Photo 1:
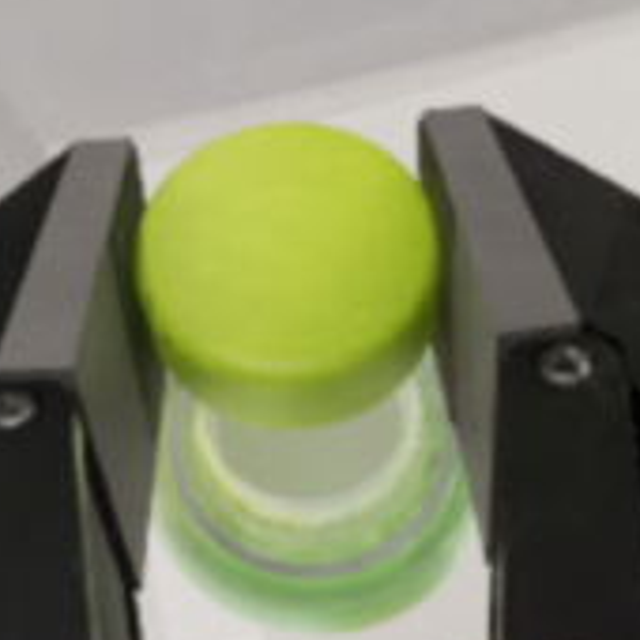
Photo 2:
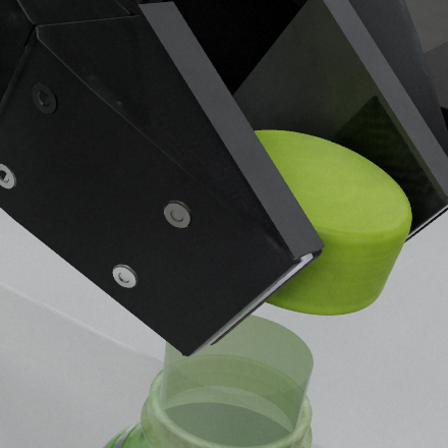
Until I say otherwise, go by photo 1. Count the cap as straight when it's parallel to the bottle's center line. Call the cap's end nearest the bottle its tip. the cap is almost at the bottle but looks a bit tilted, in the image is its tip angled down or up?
its tip is angled down.
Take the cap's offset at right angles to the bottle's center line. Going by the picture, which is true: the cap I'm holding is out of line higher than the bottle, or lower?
higher
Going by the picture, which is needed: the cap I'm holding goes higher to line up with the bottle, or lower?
lower
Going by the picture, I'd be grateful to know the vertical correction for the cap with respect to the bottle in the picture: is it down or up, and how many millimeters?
Down, 6 mm
